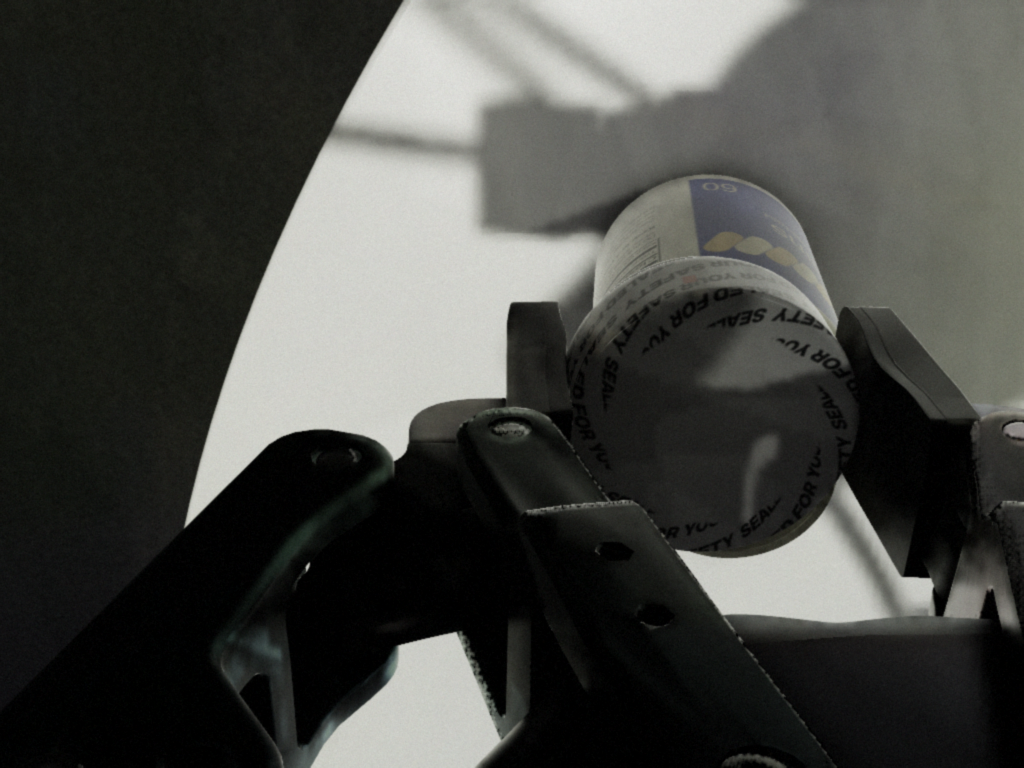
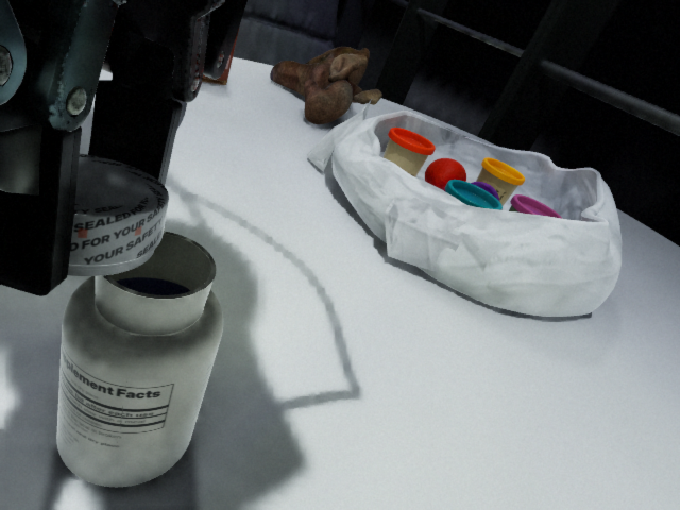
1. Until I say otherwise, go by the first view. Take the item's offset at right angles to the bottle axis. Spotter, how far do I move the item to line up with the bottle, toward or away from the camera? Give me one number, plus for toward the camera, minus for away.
-19.9 mm

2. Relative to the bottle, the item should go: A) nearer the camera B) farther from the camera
B

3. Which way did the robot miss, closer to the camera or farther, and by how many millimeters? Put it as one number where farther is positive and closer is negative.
-19.9 mm

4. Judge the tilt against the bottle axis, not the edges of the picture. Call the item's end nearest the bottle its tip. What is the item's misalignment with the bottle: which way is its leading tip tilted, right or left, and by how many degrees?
Left, 6 degrees

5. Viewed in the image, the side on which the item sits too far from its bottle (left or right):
Left

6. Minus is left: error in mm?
-3.8 mm

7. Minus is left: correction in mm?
3.8 mm
